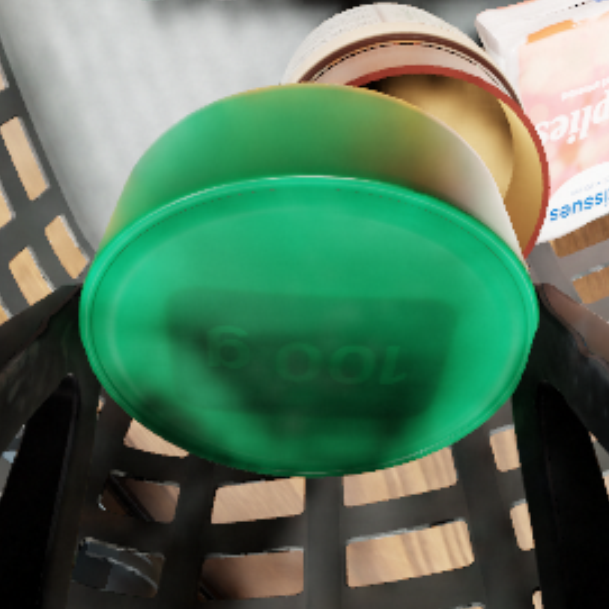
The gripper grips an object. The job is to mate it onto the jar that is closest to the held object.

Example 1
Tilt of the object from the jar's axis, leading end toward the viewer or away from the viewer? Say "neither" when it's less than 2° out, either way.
Toward
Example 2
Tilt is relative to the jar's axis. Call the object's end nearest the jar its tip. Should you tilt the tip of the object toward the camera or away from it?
away
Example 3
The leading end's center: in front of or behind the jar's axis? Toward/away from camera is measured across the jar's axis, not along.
In front
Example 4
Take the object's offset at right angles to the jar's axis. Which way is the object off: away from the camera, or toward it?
toward
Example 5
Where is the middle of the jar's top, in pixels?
(413, 204)
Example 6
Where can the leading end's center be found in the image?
(310, 259)
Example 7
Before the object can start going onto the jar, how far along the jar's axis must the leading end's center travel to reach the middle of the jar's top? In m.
0.0238 m
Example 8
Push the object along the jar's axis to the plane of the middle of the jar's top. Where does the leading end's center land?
(313, 203)
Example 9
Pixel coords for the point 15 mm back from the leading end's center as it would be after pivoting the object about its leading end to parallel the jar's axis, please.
(307, 306)
